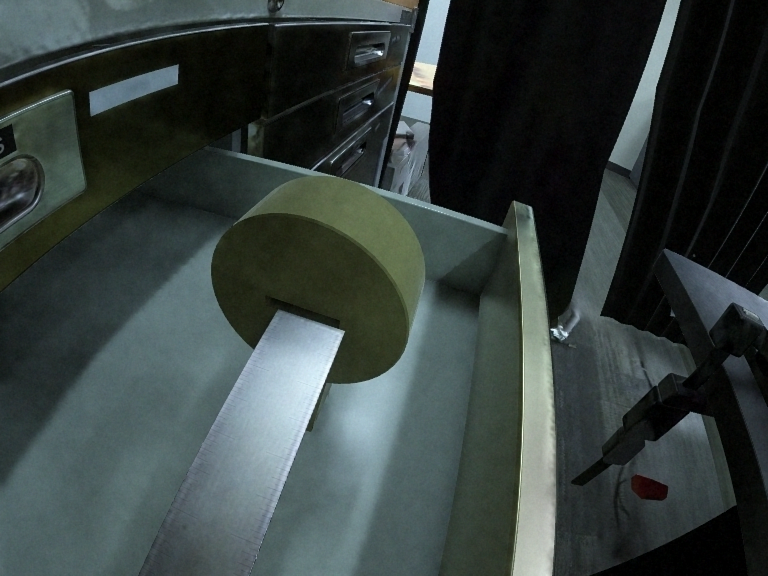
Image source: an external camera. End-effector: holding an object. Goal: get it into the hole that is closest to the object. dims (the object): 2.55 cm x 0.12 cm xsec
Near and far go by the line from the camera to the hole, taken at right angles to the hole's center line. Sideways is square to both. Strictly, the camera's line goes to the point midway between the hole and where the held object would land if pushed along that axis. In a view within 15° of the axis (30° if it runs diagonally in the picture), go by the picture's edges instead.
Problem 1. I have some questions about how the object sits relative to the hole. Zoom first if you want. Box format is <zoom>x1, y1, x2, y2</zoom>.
<zoom>130, 176, 530, 576</zoom>
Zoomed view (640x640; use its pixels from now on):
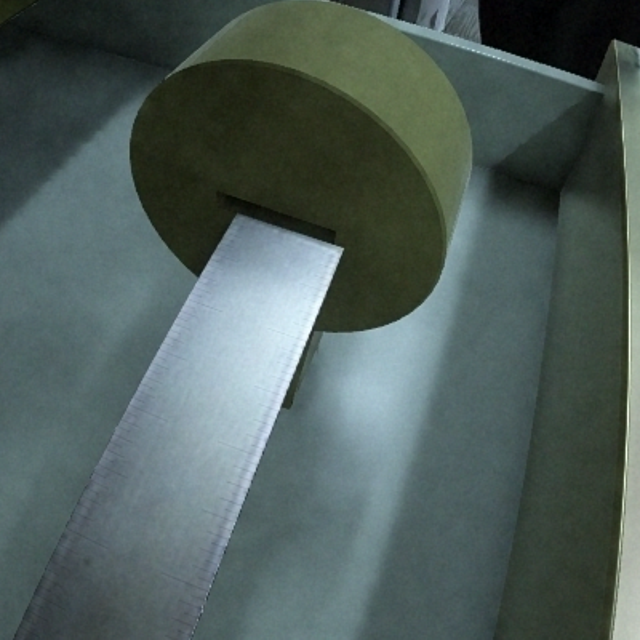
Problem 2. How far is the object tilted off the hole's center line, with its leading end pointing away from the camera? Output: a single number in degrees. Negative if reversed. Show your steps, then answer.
If it were straight, the object would be seen about 49° from end-on
It's seen about 51° from end-on
Its back end leans 51 - 49 = 2° away from the camera, so its leading end points towards the camera
So: -2
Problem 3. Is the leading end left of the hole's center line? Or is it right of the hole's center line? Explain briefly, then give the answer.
Leading end at [289, 231], hole at [274, 218]
Gap along the axis ≈ 3.4 mm
Pushed straight in, it lands at [295, 221]
Its miss has a component of 20.0 px right
Scale that way ≈ 4.43 px/mm
Offset = 20.0 / 4.43 = 4.5 mm
So: Right
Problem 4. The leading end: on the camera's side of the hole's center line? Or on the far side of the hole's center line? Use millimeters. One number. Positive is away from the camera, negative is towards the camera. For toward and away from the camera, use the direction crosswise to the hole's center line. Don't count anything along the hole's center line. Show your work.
Leading end at [289, 231], hole at [274, 218]
Gap along the axis ≈ 3.4 mm
Pushed straight in, it lands at [295, 221]
Its miss has a component of 8.5 px towards the camera
Scale that way ≈ 2.94 px/mm
Offset = 8.5 / 2.94 = 2.9 mm
So: -2.9
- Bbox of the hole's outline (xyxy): [216, 190, 336, 247]
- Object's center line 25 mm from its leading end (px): [246, 319]
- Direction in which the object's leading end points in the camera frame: [0.22, -0.63, 0.74]
